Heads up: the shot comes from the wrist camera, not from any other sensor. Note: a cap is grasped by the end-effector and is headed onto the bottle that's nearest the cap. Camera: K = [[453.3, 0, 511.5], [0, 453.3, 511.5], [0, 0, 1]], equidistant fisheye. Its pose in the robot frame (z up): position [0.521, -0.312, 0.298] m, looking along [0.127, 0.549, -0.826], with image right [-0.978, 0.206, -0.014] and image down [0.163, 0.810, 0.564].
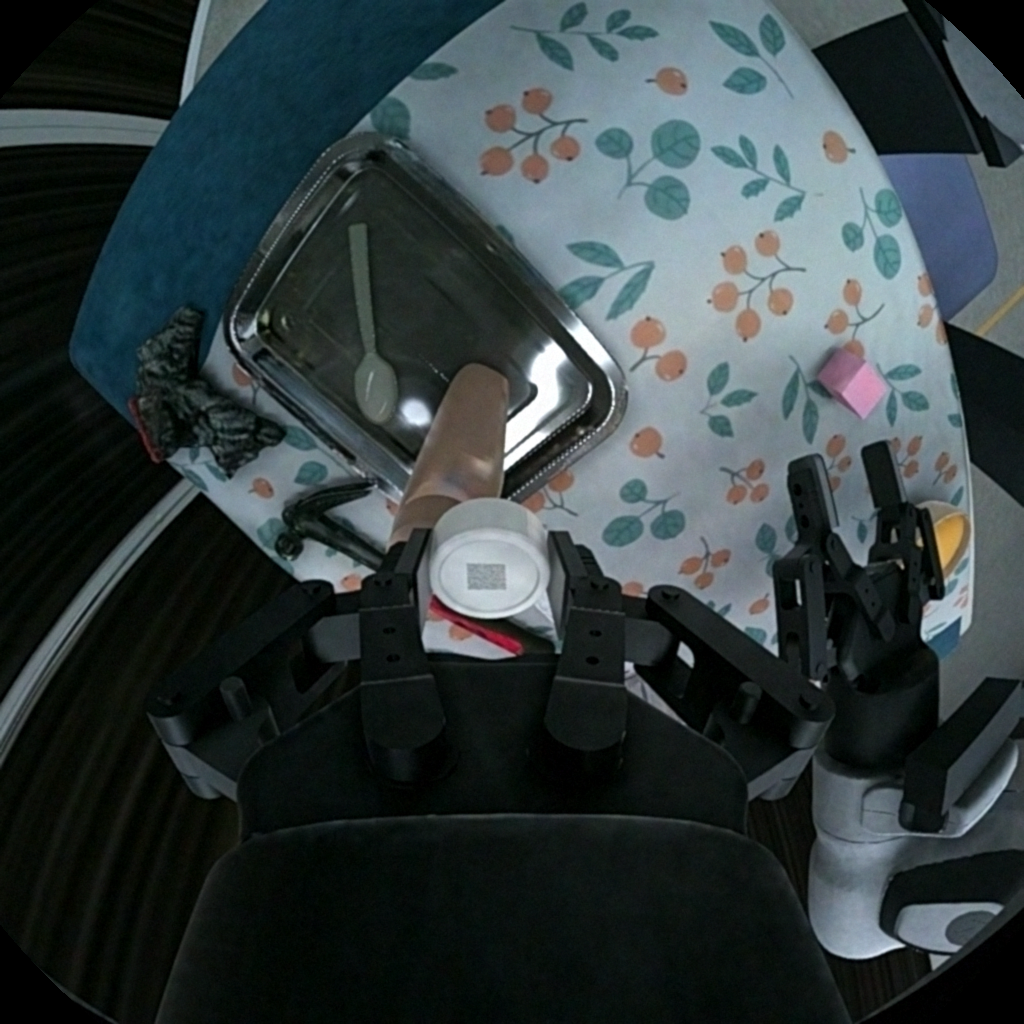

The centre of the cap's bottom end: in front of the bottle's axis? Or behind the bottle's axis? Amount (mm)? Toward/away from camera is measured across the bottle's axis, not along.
15.0 mm in front
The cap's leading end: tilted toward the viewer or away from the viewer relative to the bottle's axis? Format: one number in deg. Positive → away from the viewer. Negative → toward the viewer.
-1
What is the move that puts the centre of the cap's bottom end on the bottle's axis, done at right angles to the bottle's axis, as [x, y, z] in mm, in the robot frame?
[24.2, 6.0, 0.0]
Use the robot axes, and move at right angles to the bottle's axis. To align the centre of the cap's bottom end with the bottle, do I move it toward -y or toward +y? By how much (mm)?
6.0 mm +y
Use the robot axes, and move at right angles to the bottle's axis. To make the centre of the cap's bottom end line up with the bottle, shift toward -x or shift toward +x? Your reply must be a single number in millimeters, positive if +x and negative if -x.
+24.2
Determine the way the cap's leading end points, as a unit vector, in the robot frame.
[0.05, -0.03, -1.00]
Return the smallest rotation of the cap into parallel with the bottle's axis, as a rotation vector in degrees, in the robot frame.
[2, 3, 0]
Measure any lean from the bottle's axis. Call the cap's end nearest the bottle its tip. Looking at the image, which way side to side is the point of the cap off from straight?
Left
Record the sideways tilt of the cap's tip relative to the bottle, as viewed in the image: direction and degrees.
Left, 3°
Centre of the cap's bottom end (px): (489, 544)
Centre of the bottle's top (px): (432, 560)
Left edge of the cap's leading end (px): (432, 537)
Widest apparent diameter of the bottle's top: 95 px
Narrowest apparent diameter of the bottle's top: 71 px
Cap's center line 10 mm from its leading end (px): (489, 563)
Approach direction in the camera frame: [0.01, -0.56, 0.83]
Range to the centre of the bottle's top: 17.6 cm
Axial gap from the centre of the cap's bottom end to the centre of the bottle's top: 3.6 mm
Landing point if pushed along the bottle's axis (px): (489, 538)
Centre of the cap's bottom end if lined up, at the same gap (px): (430, 566)
